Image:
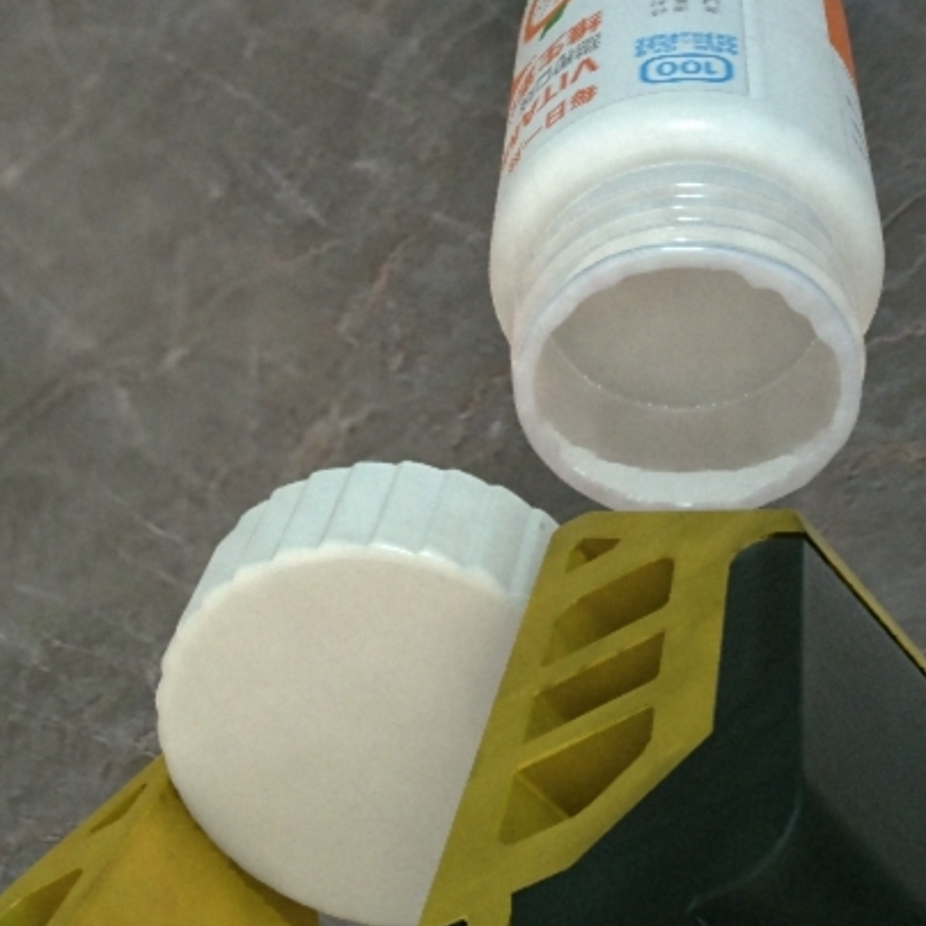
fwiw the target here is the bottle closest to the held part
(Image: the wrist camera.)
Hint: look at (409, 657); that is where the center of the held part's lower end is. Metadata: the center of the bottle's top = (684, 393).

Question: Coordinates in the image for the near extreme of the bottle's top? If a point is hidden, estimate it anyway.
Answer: (702, 246)
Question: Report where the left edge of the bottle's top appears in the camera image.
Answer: (509, 382)
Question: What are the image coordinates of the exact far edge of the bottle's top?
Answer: (668, 523)
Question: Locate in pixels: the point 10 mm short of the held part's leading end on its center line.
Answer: (390, 718)
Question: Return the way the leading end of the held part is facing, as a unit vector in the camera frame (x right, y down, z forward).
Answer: [0.21, -0.45, 0.87]
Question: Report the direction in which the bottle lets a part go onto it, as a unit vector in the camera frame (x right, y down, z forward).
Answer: [0.13, -0.63, 0.76]
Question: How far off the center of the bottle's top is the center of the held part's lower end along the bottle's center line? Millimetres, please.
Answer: 33.4 mm
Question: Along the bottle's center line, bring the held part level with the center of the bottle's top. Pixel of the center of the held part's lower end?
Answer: (442, 435)
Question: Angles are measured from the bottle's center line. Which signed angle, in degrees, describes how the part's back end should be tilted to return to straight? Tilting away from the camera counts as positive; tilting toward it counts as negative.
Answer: +12°
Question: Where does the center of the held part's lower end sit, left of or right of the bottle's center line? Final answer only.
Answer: Left
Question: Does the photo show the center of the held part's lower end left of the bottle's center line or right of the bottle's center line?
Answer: Left
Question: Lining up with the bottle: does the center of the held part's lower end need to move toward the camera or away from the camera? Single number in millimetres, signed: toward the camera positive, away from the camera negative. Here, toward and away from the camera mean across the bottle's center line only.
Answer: 7.8
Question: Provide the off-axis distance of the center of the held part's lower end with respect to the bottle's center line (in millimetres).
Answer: 26.3 mm
